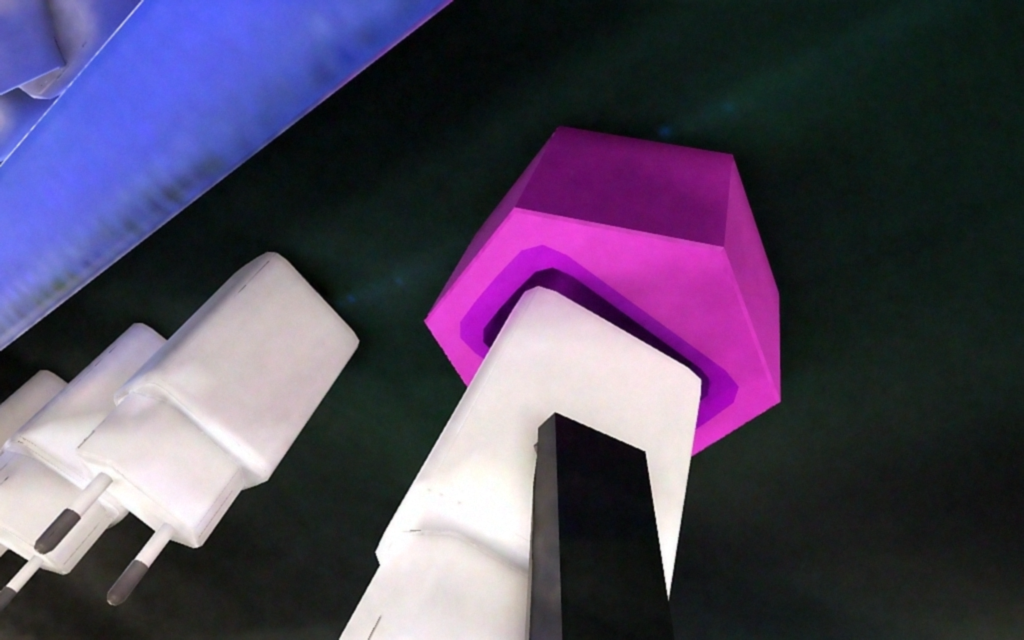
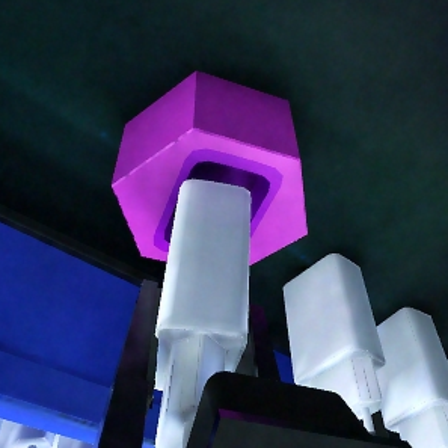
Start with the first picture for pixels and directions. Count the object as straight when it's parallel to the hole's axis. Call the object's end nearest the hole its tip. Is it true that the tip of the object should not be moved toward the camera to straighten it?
No
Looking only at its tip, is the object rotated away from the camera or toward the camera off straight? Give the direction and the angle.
Away from the camera, 4°
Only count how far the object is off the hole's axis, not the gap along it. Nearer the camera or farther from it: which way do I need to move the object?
Farther from it.
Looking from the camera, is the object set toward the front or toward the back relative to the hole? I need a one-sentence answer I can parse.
It is set toward the front.
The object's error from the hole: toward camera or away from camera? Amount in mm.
Toward camera, 2.0 mm.
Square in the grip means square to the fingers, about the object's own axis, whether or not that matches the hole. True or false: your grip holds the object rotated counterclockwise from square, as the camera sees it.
True
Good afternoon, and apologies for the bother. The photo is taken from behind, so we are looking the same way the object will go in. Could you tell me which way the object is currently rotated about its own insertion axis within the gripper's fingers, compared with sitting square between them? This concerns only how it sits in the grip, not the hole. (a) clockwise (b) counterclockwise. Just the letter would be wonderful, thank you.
b
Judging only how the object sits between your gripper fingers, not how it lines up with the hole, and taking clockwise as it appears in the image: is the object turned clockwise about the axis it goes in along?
No
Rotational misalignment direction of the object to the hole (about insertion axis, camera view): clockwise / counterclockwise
counterclockwise
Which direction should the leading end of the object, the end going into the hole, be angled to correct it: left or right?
left
